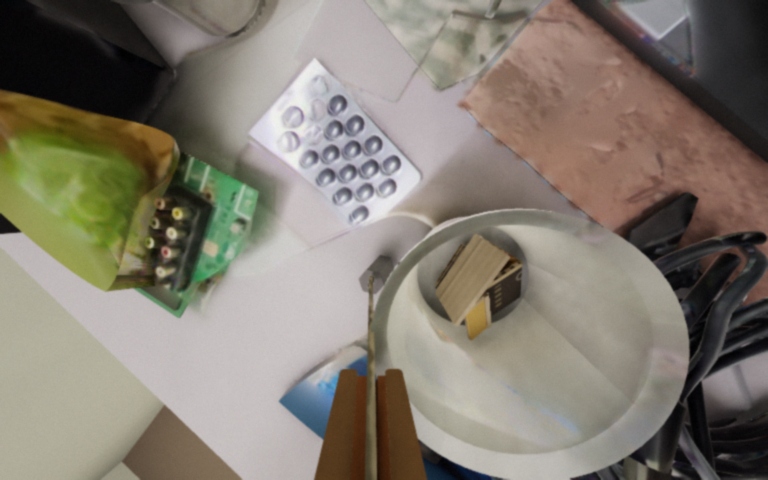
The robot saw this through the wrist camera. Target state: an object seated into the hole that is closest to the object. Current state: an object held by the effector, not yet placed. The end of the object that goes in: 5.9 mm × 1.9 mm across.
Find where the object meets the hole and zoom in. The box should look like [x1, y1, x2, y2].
[300, 230, 400, 330]
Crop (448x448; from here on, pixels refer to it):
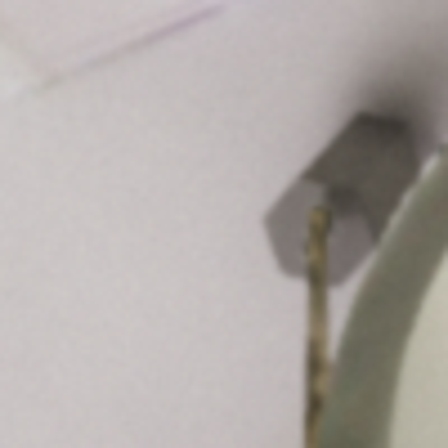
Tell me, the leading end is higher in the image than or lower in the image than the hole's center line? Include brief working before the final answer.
Leading end at (317, 214), hole at (318, 233)
Gap along the axis ≈ 1.7 mm
Pushed straight in, it lands at (320, 210)
Its miss has a component of 23.2 px toward the top of the picture
Scale that way ≈ 7.77 px/mm
Offset = 23.2 / 7.77 = 3.0 mm
Final answer: higher
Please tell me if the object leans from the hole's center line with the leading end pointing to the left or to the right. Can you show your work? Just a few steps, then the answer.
Leading end at (317, 214)
30 mm back along its center line: (316, 335)
If it were straight, that would be at (244, 308)
The difference has a component of 69.7 px to the right
At about 10.07 px/mm, that's 69.7 / 10.07 = 6.9 mm
Its tail end leans asin(6.9 / 30) = 13° that way, so its leading end points to the left
Final answer: left
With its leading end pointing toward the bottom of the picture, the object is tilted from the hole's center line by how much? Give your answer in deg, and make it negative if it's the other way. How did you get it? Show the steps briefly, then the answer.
Leading end at (317, 214)
30 mm back along its center line: (316, 335)
If it were straight, that would be at (244, 308)
The difference has a component of 25.8 px toward the bottom of the picture
At about 9.85 px/mm, that's 25.8 / 9.85 = 2.6 mm
Its tail end leans asin(2.6 / 30) = 5° that way, so its leading end points toward the top of the picture
Final answer: -5
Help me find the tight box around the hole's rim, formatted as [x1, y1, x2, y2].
[303, 205, 333, 260]
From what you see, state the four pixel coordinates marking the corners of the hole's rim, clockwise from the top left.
(313, 205), (333, 210), (324, 260), (303, 255)
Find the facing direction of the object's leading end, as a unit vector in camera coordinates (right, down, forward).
[-0.05, -0.24, 0.97]
